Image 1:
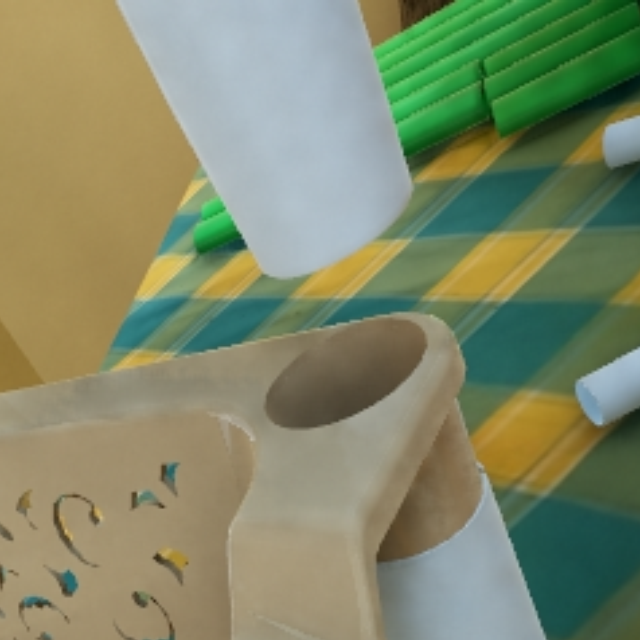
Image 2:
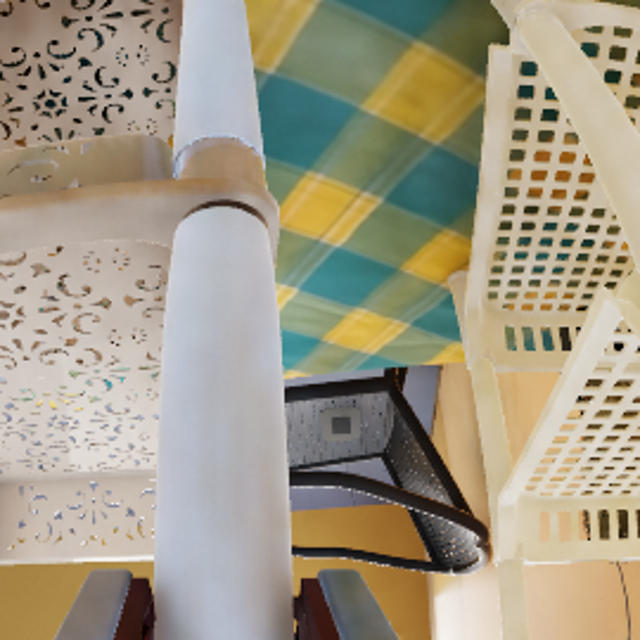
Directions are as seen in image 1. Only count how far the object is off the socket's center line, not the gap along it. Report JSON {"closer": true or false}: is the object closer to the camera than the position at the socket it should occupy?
{"closer": false}

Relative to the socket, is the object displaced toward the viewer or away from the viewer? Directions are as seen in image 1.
Away from the viewer

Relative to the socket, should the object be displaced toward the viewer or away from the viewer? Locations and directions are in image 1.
Toward the viewer

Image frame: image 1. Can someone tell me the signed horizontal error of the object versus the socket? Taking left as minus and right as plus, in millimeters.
+5 mm

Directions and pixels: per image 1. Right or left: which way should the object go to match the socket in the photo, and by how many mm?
Left, 5 mm
